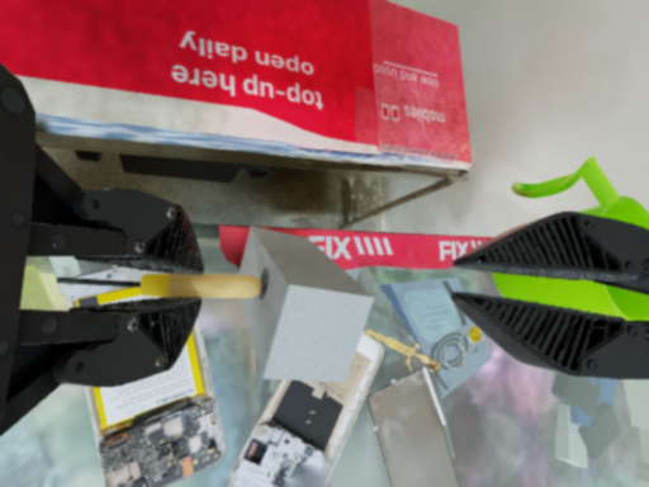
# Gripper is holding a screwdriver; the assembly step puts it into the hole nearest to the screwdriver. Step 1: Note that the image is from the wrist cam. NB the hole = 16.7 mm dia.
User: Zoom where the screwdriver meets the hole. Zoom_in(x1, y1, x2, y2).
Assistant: zoom_in(160, 230, 290, 360)
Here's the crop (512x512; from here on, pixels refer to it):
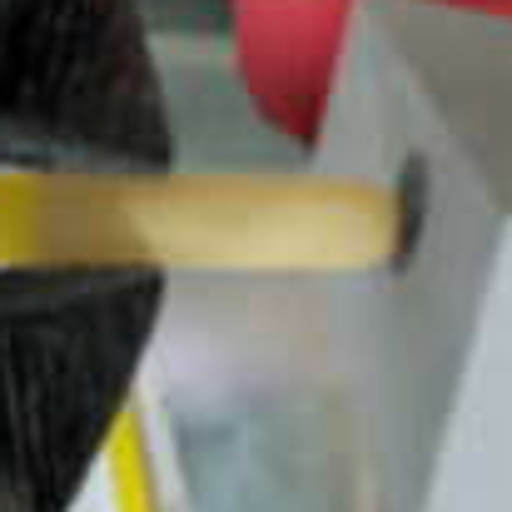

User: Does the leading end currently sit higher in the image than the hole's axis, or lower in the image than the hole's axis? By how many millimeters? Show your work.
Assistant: Leading end at (388, 224), hole at (407, 211)
Gap along the axis ≈ 3.0 mm
Pushed straight in, it lands at (408, 227)
Its miss has a component of 15.5 px toward the bottom of the picture
Scale that way ≈ 6.65 px/mm
Offset = 15.5 / 6.65 = 2.3 mm
Answer: lower, 2.3 mm
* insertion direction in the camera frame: [0.90, 0.19, 0.40]
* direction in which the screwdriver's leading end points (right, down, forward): [0.88, 0.07, 0.47]
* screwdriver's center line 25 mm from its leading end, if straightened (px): (219, 200)
